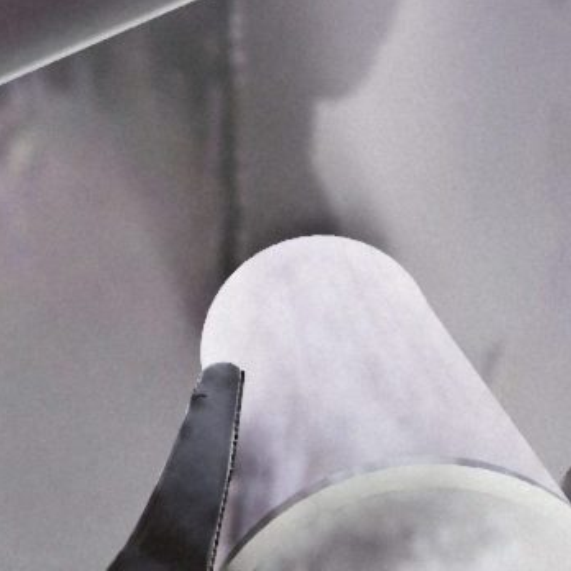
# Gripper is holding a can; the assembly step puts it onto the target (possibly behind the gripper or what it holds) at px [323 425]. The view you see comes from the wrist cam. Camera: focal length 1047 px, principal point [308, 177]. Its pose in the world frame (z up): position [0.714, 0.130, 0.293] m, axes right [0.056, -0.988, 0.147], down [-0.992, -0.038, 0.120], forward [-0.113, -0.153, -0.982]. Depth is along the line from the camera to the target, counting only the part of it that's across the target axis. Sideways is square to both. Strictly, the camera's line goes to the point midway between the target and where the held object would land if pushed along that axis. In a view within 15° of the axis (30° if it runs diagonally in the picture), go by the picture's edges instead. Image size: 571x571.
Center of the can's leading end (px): [318, 348]
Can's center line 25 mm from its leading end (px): [330, 388]

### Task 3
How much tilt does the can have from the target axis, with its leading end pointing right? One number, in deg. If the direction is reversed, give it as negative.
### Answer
4

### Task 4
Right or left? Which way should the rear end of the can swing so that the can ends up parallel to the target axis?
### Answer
Right

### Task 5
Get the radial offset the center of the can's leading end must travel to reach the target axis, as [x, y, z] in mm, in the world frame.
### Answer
[-23.3, -5.0, 0.0]

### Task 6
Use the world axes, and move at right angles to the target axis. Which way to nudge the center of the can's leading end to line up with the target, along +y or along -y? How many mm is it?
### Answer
5 mm -y
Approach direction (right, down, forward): [-0.15, -0.12, 0.98]
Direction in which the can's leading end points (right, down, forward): [-0.09, -0.16, 0.98]
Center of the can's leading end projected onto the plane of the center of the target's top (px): [308, 330]

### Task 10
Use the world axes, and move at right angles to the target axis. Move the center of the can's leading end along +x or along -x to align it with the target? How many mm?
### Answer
23 mm -x
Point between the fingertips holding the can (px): [405, 428]
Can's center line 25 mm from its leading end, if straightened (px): [338, 383]

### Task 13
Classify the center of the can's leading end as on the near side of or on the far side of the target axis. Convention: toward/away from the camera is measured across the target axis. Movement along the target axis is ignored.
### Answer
Near side

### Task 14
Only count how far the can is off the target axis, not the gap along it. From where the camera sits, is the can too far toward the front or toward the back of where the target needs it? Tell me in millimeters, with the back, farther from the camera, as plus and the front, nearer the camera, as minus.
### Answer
-23 mm
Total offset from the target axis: 24 mm
